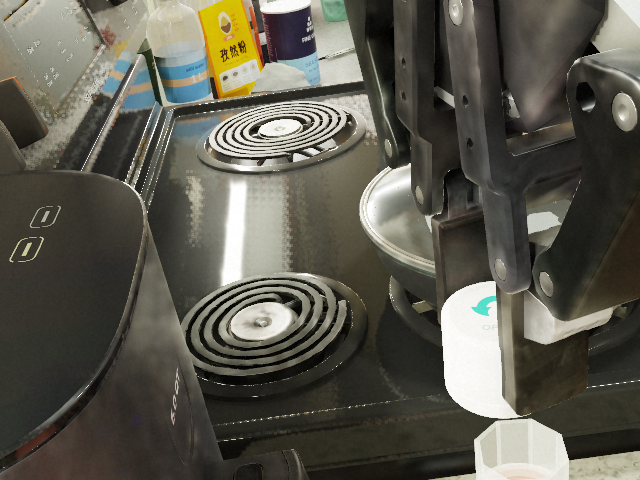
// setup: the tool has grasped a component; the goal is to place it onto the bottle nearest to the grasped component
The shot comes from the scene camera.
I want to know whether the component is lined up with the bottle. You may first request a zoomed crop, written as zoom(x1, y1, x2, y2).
zoom(380, 230, 630, 480)
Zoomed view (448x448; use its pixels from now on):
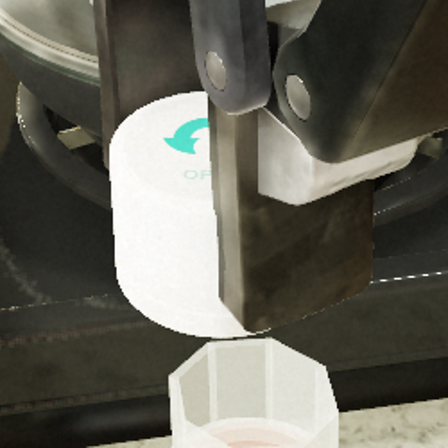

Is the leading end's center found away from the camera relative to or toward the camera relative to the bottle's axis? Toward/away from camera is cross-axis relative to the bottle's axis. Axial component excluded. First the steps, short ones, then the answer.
Leading end at (216, 268), bottle at (251, 393)
Gap along the axis ≈ 14.4 mm
Pushed straight on, it lands at (218, 339)
Its miss has a component of 53.4 px away from the camera
Scale that way ≈ 4.63 px/mm
Offset = 53.4 / 4.63 = 11.5 mm
Answer: away

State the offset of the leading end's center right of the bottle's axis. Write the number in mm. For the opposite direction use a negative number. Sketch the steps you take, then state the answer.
Leading end at (216, 268), bottle at (251, 393)
Gap along the axis ≈ 14.4 mm
Pushed straight on, it lands at (218, 339)
Its miss has a component of 32.0 px left
Scale that way ≈ 6.69 px/mm
Offset = 32.0 / 6.69 = 4.8 mm
Answer: -4.8

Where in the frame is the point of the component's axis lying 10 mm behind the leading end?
(214, 216)

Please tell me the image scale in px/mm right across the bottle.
6.9

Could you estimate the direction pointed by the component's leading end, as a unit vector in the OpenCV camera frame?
[0.14, 0.86, 0.50]

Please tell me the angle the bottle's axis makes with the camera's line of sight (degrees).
45
